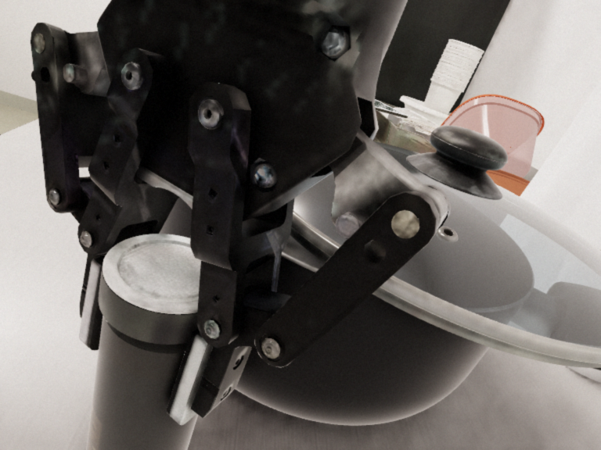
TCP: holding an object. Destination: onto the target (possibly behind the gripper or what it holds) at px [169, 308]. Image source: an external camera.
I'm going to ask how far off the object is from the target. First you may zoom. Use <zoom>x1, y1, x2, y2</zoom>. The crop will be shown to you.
<zoom>10, 130, 300, 420</zoom>
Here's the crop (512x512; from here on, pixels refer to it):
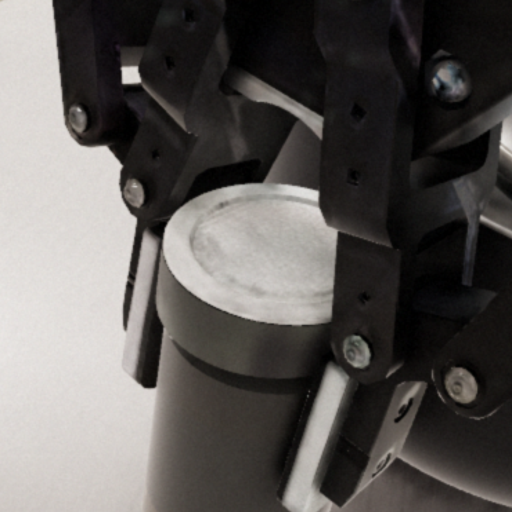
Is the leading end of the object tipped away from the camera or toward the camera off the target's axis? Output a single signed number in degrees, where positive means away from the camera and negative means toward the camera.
0
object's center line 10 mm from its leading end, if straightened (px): (285, 256)
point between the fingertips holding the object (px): (243, 425)
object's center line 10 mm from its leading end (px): (285, 256)
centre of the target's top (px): (281, 315)
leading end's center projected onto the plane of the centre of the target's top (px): (272, 317)
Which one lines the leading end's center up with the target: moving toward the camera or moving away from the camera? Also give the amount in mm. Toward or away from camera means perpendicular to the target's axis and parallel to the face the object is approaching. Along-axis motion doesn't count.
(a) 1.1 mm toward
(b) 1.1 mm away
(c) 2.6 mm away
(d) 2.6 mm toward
b
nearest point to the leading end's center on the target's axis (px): (285, 295)
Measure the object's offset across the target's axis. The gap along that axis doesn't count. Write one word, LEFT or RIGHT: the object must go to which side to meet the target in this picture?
RIGHT
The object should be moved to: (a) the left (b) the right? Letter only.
b
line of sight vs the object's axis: 49°
